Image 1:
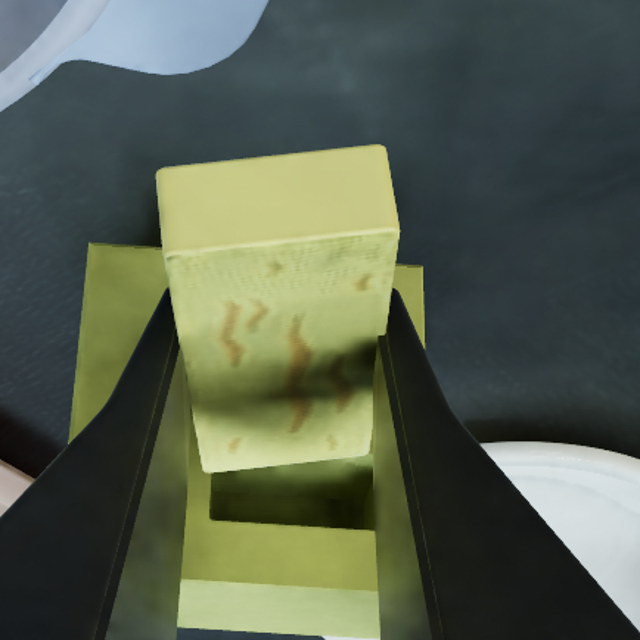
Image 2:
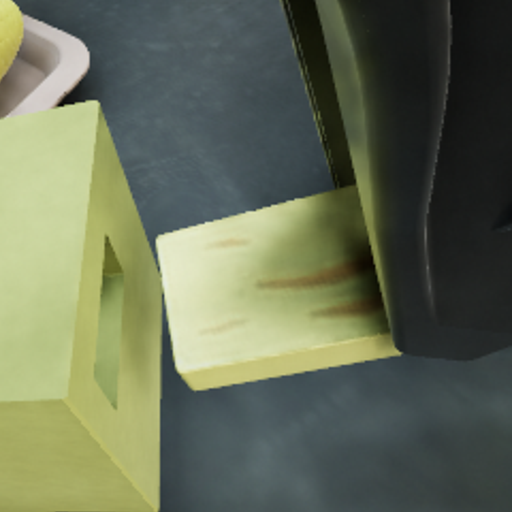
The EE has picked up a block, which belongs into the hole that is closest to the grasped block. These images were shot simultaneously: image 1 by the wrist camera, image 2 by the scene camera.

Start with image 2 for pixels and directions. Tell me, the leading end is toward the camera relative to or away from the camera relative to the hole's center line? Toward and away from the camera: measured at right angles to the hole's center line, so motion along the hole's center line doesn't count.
Away
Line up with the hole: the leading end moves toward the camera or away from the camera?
Toward
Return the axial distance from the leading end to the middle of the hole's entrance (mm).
9.1 mm
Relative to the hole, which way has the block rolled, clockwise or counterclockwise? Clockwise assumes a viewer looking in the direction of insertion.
Counterclockwise
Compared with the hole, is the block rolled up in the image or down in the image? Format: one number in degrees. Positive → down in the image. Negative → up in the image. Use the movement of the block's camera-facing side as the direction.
8
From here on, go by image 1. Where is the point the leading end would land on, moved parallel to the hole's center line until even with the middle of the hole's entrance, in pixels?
(276,454)
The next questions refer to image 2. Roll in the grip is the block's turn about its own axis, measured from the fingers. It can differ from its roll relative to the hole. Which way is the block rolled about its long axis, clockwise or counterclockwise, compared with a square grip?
Counterclockwise
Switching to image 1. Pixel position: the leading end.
(282,431)
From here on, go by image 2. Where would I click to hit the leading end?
(171,312)
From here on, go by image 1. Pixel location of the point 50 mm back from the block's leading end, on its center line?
(278,296)
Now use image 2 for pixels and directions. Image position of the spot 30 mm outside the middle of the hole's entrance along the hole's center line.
(304,302)
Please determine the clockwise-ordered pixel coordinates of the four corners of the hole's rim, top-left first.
(105,231), (124,273), (116,412), (93,378)
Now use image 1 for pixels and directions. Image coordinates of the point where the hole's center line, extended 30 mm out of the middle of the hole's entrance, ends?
(321,408)
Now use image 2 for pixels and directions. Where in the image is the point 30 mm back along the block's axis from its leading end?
(359,271)
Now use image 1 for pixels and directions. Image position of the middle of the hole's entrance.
(297,486)
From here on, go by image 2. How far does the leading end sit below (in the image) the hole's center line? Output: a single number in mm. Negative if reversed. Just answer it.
-0.2
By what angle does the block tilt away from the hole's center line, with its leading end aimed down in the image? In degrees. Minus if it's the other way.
7
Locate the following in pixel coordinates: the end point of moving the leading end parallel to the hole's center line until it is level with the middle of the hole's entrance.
(119,317)
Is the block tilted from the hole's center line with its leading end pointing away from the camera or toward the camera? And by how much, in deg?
0 deg
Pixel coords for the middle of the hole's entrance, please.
(110,319)
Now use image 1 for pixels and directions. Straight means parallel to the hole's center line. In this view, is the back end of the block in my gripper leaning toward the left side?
Yes
